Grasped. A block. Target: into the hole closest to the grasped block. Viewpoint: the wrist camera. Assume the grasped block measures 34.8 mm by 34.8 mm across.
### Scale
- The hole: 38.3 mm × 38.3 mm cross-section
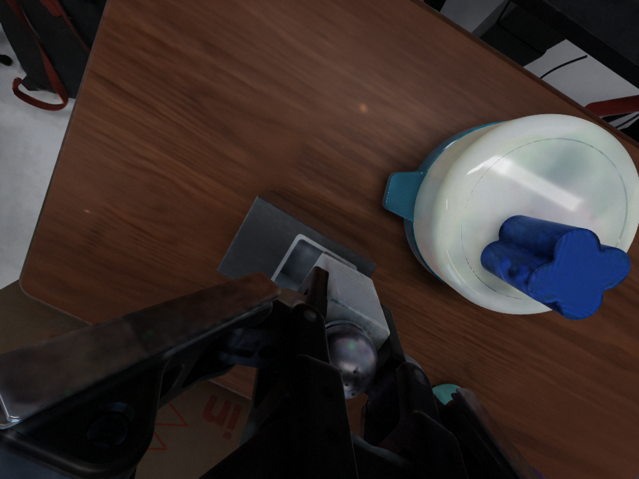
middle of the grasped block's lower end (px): (332, 288)
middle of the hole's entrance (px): (311, 278)
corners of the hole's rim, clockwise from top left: (300, 237), (353, 268), (321, 316), (269, 287)
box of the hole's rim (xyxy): [269, 237, 353, 316]
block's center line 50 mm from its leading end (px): (339, 334)
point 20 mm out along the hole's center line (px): (309, 291)
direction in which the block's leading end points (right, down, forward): [-0.01, -0.22, 0.98]
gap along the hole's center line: 10.4 mm
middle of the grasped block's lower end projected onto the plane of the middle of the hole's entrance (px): (332, 281)
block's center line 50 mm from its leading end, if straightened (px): (336, 335)
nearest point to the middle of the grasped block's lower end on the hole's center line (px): (310, 284)
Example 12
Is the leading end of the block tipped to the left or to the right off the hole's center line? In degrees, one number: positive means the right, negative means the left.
-1
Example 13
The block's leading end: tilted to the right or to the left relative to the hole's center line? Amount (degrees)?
left, 1°
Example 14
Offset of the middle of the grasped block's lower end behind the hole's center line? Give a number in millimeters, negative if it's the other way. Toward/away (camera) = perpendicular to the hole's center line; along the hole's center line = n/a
+2.0
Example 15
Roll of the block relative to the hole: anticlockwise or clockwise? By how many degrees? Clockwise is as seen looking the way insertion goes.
clockwise, 1°
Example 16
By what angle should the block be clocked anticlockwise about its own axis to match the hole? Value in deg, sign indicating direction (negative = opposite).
+1
